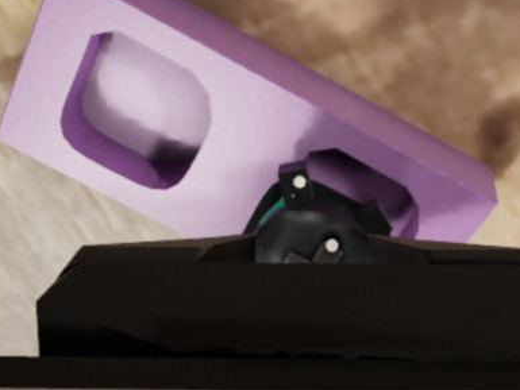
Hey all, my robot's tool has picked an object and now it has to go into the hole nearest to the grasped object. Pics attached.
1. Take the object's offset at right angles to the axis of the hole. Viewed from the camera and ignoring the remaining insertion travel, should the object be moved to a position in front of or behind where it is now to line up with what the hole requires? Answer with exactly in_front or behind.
in_front

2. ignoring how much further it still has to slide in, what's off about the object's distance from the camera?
it's too far

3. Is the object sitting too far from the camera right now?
Yes

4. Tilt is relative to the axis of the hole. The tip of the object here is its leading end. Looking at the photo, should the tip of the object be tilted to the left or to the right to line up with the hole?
To the right.

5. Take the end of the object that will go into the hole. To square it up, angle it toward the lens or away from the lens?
Toward the lens

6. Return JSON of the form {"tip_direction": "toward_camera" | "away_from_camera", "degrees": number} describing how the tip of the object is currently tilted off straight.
{"tip_direction": "away_from_camera", "degrees": 13}

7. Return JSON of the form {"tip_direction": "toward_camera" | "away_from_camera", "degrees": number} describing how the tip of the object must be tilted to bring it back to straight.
{"tip_direction": "toward_camera", "degrees": 13}

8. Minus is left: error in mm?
-6.7 mm

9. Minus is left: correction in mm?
6.7 mm
